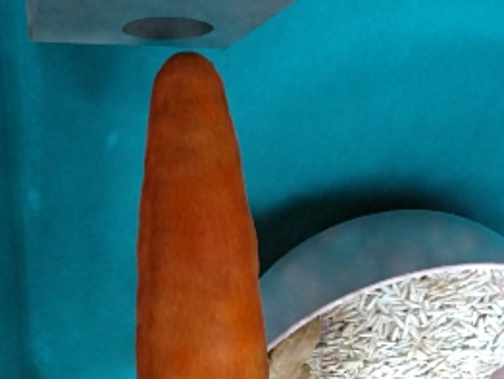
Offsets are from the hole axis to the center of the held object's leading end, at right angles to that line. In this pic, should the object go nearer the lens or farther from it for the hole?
Farther

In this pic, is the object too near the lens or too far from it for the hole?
Too near

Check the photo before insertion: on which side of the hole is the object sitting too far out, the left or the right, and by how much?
The right, 3 mm
